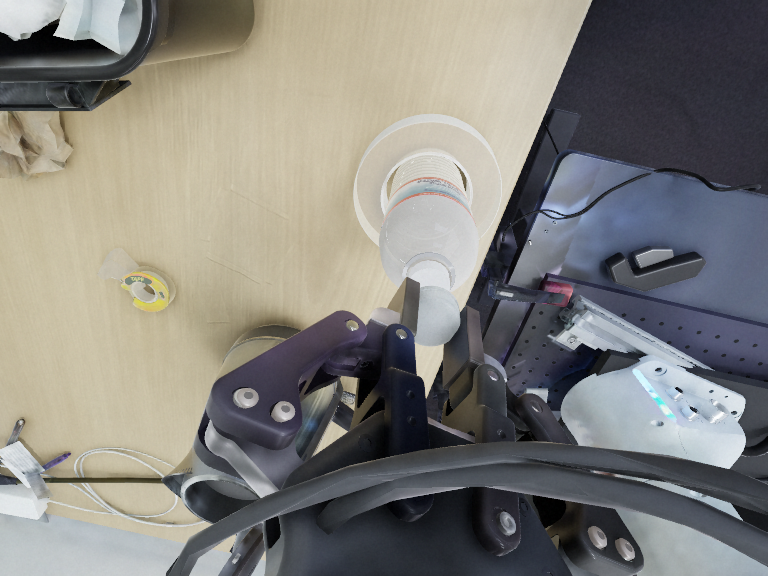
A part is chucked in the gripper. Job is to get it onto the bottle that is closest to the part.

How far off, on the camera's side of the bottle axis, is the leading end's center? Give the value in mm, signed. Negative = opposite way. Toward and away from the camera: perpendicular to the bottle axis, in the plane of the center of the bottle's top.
-2
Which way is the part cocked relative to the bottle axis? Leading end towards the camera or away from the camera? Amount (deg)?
Away, 3.0°
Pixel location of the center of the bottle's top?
(428, 287)
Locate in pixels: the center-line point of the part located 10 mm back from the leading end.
(430, 322)
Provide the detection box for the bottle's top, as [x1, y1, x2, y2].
[407, 268, 450, 304]
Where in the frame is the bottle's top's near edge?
(428, 268)
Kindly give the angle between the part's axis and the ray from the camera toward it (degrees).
31.0°
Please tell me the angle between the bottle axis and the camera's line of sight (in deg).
30.5°
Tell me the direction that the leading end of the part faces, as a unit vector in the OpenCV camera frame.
[0.07, -0.46, 0.88]
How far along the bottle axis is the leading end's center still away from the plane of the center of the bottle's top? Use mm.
20 mm
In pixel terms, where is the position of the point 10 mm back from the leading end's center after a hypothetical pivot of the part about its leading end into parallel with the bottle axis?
(430, 323)
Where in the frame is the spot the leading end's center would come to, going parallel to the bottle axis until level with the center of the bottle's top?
(429, 290)
